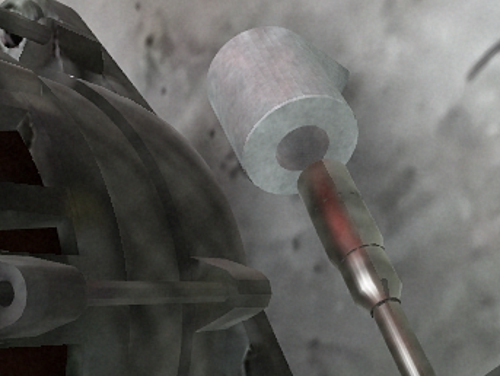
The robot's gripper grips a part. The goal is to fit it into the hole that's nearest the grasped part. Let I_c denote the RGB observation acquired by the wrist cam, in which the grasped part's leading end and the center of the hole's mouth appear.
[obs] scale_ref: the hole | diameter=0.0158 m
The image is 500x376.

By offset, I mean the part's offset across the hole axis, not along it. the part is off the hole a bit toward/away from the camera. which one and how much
away, 2.5 mm

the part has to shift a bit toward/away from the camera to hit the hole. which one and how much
toward, 2.5 mm

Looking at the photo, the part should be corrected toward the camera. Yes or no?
Yes

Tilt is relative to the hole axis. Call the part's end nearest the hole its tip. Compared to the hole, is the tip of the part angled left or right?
Right.
